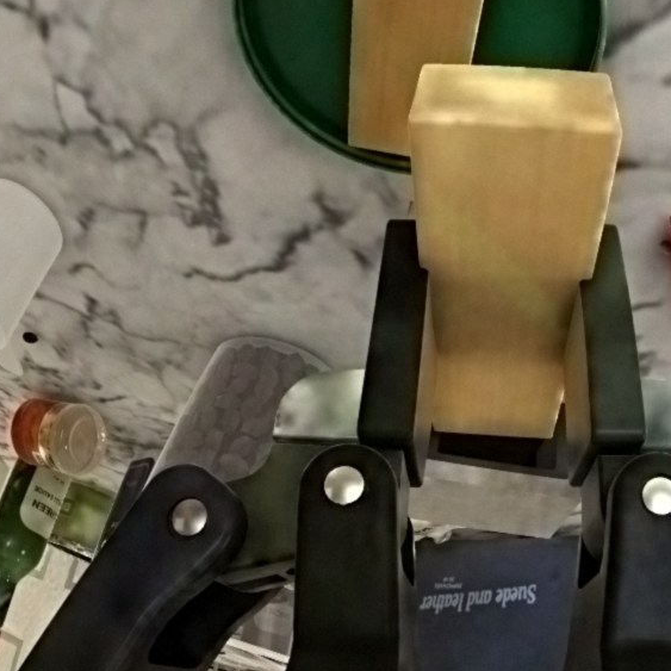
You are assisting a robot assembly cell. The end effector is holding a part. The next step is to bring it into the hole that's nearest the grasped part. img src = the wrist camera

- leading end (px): [494, 406]
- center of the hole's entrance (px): [500, 430]
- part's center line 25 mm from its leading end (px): [500, 337]
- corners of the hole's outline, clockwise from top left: [446, 391], [558, 409], [555, 470], [437, 452]
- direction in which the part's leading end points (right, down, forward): [0.03, 0.61, 0.80]
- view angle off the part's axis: 30°
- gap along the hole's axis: 5 mm
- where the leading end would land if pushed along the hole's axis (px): [491, 416]

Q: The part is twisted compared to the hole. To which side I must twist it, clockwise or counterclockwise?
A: Clockwise

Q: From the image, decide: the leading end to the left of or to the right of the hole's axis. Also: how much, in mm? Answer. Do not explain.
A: 3 mm left

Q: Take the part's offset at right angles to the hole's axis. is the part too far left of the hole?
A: yes

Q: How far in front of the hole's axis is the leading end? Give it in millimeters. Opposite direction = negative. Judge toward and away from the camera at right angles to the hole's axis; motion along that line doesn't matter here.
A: -3

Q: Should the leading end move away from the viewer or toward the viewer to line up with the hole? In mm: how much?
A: 3 mm toward

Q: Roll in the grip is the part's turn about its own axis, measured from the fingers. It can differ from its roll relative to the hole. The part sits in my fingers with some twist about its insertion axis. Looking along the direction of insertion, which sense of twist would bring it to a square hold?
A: Counterclockwise

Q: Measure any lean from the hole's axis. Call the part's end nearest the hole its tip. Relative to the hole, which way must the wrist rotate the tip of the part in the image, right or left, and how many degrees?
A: Left, 7 degrees

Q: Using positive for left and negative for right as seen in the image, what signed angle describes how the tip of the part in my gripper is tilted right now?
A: -7°

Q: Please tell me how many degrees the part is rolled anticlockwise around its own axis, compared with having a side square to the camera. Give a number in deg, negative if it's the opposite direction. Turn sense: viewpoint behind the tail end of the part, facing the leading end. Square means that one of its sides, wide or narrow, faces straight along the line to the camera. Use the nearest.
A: 1
